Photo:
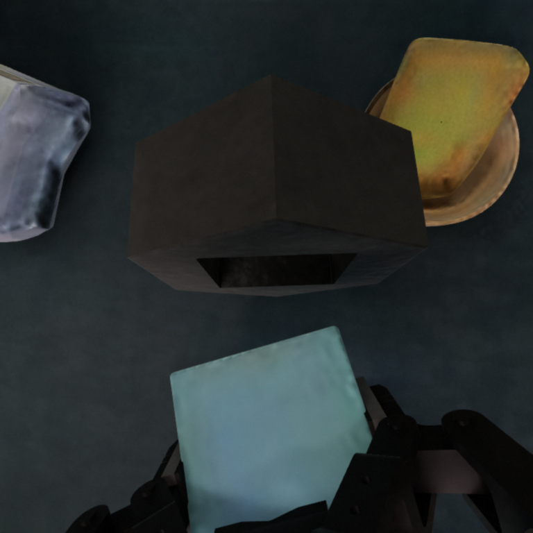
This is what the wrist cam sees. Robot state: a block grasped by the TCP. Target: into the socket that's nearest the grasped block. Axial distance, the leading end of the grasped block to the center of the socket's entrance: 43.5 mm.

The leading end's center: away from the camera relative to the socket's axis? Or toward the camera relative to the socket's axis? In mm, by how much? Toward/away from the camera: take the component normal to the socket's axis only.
Unclear from this view: probably between 8.0 mm toward and 2.0 mm away. I'd look again from closer, or from another side.
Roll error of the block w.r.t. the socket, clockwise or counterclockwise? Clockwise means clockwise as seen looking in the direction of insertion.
Counterclockwise
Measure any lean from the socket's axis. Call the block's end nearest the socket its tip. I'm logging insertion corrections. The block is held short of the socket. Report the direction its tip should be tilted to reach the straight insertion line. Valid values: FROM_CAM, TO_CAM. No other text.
TO_CAM
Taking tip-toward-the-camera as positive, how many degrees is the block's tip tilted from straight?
-9 degrees
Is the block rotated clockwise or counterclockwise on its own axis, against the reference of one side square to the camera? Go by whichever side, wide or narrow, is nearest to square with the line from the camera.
Counterclockwise
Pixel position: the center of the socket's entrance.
(276, 273)
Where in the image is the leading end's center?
(265, 358)
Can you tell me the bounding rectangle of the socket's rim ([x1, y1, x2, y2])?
[195, 252, 358, 287]
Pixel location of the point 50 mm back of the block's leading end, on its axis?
(293, 472)
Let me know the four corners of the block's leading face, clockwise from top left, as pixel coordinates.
(168, 373), (336, 323), (335, 347), (217, 381)
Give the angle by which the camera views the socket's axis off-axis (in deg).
77°
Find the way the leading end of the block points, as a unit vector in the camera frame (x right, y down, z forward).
[-0.25, -0.89, 0.39]
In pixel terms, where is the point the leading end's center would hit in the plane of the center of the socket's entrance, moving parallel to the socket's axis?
(263, 271)
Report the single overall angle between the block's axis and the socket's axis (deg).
15°
